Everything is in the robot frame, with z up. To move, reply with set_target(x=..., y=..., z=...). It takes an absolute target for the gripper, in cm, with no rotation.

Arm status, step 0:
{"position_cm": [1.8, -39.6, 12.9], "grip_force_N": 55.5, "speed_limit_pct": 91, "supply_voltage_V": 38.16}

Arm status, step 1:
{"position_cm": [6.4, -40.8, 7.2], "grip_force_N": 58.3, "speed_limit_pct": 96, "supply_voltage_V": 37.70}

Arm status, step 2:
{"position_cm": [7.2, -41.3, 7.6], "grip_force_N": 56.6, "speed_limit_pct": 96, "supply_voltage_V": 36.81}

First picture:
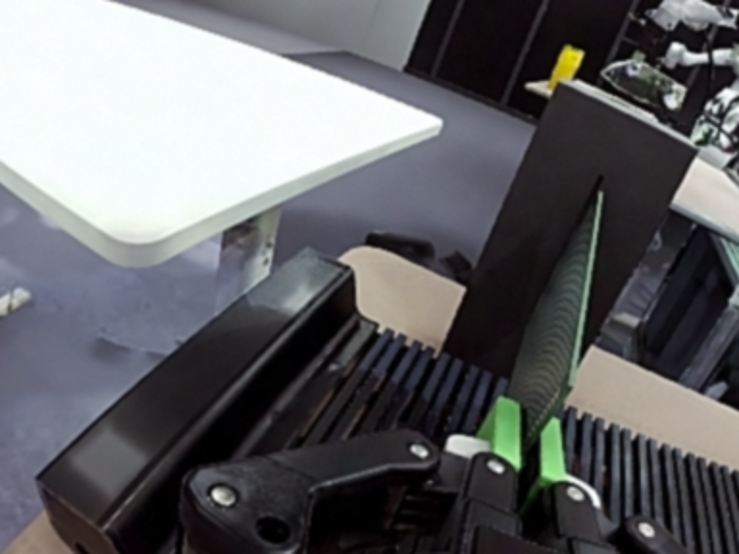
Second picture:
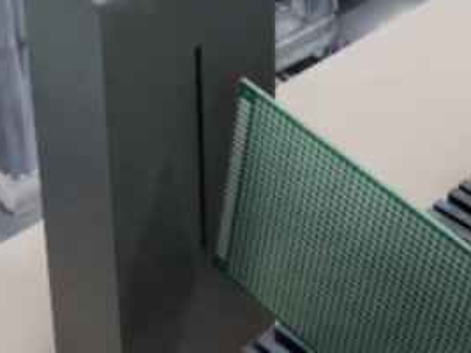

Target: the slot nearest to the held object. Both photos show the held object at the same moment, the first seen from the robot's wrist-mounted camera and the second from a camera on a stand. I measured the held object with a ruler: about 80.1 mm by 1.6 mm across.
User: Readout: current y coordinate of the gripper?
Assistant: -41.3 cm
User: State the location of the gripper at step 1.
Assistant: [6.4, -40.8, 7.2]
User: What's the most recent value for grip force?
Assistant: 56.6 N
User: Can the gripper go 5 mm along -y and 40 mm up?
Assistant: set_target(x=7.2, y=-41.8, z=11.6)
